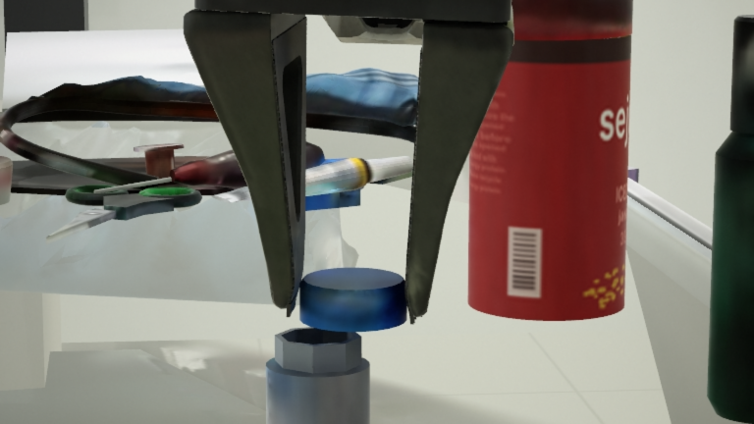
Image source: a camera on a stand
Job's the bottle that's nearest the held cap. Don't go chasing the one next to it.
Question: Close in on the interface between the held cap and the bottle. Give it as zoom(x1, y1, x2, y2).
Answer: zoom(200, 124, 500, 424)
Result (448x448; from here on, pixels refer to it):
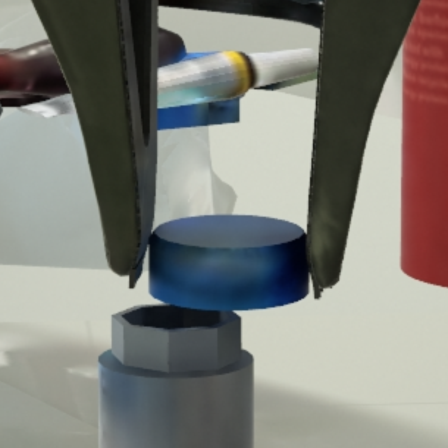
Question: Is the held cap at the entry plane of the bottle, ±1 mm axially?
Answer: No
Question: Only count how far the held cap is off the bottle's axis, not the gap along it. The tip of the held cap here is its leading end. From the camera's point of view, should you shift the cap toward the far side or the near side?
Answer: The near side
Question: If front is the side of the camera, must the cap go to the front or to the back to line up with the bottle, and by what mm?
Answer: To the front, 5 mm.
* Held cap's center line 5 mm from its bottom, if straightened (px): [228, 260]
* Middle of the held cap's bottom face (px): [228, 290]
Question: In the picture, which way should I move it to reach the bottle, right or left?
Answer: left
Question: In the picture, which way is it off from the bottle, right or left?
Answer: right
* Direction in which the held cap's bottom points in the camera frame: [-0.01, 0.98, 0.19]
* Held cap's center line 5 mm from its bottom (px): [228, 260]
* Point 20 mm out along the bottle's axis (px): [175, 193]
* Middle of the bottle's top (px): [175, 315]
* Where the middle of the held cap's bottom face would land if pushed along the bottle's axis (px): [228, 308]
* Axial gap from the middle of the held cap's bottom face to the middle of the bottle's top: 3 mm
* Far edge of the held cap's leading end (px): [228, 270]
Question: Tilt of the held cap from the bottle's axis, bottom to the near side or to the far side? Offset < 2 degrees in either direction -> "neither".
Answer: neither
